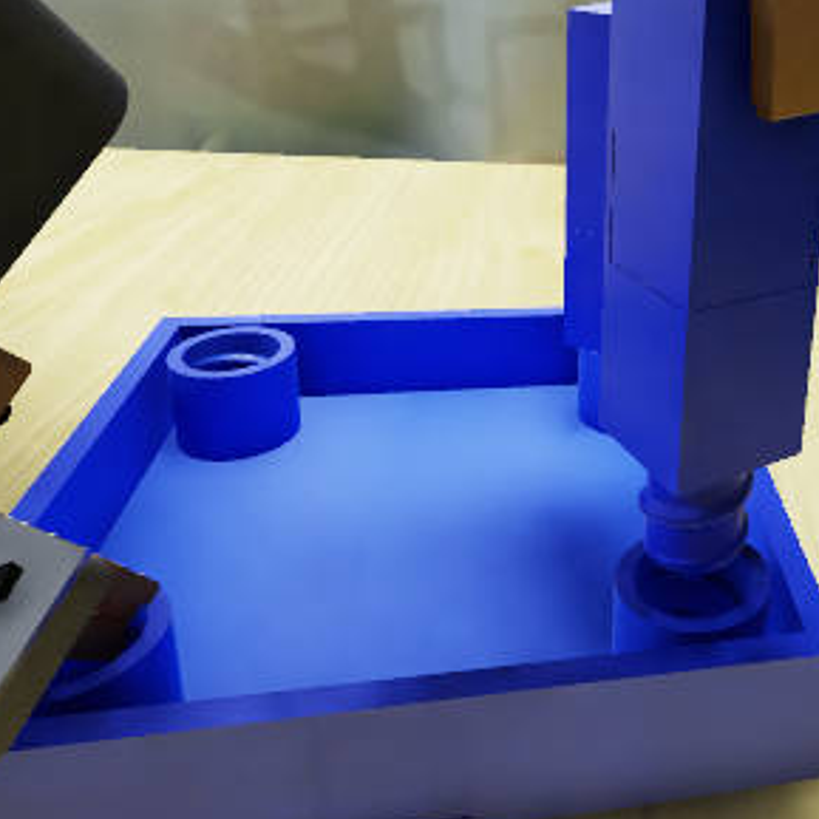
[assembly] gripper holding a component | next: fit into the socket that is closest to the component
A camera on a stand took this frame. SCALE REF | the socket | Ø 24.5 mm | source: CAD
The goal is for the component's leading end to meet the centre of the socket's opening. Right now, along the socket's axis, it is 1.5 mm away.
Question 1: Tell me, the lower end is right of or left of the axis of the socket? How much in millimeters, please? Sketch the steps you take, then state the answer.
Lower end at [691, 544], socket at [693, 576]
Gap along the axis ≈ 1.5 mm
Pushed straight in, it lands at [691, 551]
Its miss has a component of 3.9 px left
Scale that way ≈ 4.87 px/mm
Offset = 3.9 / 4.87 = 0.8 mm
Answer: left, 0.8 mm

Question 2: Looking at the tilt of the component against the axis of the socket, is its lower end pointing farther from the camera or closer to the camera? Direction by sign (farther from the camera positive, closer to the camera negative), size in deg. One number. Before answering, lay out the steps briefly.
If it were straight, the component would be seen about 53° from end-on
It's seen about 53° from end-on
Its upper end leans 53 - 53 = 0°
Answer: 0

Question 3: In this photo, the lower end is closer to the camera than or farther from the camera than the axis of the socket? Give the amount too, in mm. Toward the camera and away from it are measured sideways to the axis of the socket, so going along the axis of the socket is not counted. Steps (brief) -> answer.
Lower end at [691, 544], socket at [693, 576]
Gap along the axis ≈ 1.5 mm
Pushed straight in, it lands at [691, 551]
Its miss has a component of 25.1 px farther from the camera
Scale that way ≈ 3.18 px/mm
Offset = 25.1 / 3.18 = 7.9 mm
Answer: farther, 7.9 mm

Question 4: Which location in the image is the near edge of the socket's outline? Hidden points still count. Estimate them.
[691, 619]

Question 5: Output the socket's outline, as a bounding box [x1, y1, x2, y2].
[632, 538, 754, 619]

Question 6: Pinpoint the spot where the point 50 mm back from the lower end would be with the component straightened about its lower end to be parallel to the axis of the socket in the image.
[705, 326]
